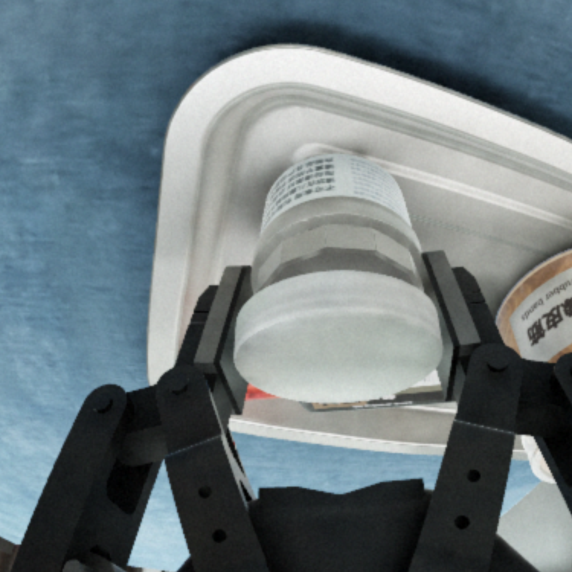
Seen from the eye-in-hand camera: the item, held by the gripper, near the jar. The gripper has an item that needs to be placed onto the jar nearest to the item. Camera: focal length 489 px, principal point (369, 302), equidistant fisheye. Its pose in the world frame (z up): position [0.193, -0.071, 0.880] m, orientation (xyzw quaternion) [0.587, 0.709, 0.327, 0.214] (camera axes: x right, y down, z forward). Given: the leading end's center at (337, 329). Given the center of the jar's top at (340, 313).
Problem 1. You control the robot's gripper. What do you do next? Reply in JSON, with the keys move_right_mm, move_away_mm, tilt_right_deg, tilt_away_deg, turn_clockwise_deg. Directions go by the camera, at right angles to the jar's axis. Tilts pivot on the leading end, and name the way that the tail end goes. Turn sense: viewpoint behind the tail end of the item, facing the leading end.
{"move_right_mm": 1.0, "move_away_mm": 0.0, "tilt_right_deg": 0, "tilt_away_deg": -12, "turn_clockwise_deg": 0}
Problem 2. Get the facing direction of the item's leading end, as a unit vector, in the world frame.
[-0.20, -0.04, -0.98]
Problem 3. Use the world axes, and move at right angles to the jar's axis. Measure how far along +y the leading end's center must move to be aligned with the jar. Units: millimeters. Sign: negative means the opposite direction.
1
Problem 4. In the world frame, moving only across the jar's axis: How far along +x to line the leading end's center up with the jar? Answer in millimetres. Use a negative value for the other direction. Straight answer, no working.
0
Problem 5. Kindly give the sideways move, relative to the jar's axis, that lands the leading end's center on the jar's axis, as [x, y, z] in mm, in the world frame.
[-0.2, 1.0, 0.0]
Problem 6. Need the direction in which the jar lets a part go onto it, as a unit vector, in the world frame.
[0.00, 0.00, -1.00]
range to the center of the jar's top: 13.1 cm
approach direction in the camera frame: [-0.08, -0.71, 0.69]
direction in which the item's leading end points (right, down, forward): [-0.07, -0.84, 0.53]
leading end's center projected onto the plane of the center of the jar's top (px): (336, 314)
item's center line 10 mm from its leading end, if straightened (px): (338, 359)
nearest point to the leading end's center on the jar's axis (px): (341, 328)
